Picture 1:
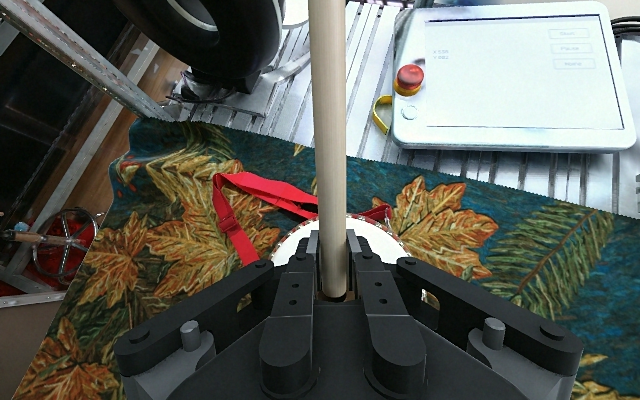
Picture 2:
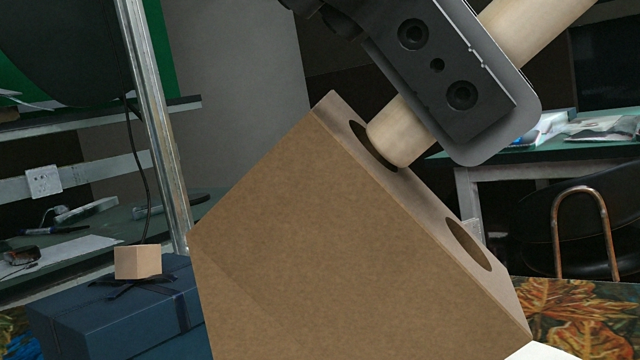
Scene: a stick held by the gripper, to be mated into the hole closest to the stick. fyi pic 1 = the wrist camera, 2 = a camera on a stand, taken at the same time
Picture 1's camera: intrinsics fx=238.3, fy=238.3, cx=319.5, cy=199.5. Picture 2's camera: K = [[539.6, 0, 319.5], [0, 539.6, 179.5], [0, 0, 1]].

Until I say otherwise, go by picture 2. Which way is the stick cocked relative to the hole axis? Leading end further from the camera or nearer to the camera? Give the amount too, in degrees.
5.6° further

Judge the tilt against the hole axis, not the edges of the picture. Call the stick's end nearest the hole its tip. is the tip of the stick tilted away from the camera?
yes
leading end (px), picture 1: (334, 290)
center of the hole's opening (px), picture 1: (331, 295)
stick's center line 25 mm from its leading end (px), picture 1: (333, 255)
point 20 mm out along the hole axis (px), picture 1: (327, 268)
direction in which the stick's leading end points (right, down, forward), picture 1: [0.04, 0.95, 0.32]
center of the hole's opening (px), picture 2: (373, 145)
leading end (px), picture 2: (384, 148)
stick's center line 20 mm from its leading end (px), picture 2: (442, 94)
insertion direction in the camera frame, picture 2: [-0.70, 0.65, 0.31]
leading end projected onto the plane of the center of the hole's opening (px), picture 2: (378, 153)
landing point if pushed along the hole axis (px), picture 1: (334, 293)

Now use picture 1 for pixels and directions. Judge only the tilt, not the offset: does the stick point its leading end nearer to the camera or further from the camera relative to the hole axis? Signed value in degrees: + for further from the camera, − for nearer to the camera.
1.0

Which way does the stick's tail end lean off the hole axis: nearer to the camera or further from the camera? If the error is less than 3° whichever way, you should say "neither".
neither
